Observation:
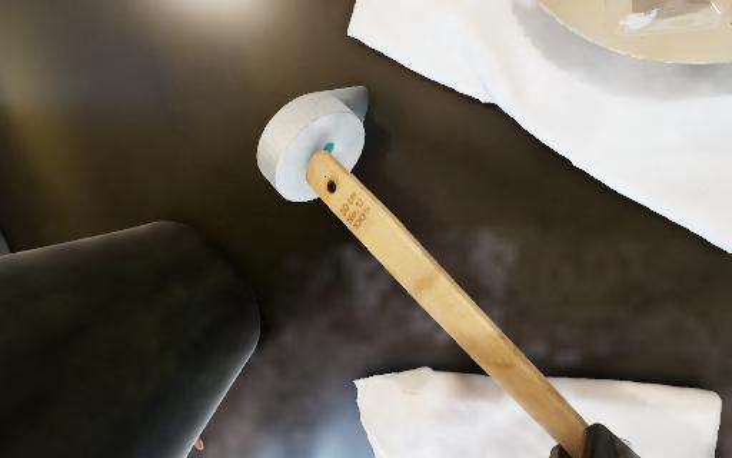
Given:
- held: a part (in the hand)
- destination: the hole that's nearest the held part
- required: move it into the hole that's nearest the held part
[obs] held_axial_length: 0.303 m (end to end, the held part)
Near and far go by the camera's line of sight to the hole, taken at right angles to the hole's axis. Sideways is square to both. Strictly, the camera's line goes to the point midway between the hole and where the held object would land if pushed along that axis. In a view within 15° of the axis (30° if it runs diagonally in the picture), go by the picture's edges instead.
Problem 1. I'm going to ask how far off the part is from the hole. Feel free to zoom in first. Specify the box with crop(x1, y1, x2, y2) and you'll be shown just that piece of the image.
crop(250, 70, 430, 250)
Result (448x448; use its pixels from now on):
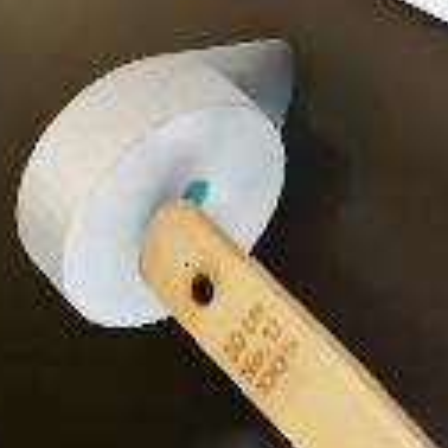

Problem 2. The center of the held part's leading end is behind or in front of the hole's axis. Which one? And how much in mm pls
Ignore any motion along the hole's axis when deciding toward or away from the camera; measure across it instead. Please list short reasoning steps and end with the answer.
Leading end at (156, 229), hole at (182, 223)
Gap along the axis ≈ 2.1 mm
Pushed straight in, it lands at (151, 223)
Its miss has a component of 21.6 px toward the viewer
Scale that way ≈ 2.66 px/mm
Offset = 21.6 / 2.66 = 8.1 mm
Answer: 8.1 mm in front
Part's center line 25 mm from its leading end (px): (226, 302)
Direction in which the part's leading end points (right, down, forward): [-0.64, -0.67, 0.37]
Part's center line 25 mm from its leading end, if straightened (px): (226, 300)
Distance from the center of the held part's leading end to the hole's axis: 9.5 mm
